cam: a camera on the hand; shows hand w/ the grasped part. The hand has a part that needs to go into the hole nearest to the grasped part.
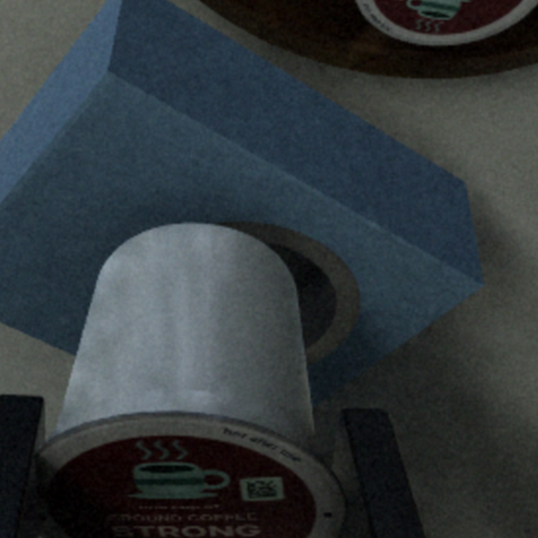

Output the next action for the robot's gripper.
Shift the part 8.6 mm to the right and 22.6 mm further from the camera. Then push it straight in.

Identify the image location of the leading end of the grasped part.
[197, 288]

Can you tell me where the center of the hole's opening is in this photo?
[240, 305]

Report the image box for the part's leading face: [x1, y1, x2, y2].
[99, 219, 295, 348]

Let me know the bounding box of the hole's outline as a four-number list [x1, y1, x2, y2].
[145, 239, 335, 363]

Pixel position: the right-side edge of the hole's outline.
[337, 311]

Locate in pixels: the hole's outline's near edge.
[245, 239]

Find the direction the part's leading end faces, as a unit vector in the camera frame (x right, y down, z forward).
[0.06, -0.69, 0.72]

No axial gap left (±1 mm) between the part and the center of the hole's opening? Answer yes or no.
No

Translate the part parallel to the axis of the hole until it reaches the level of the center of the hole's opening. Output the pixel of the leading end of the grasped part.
[201, 226]
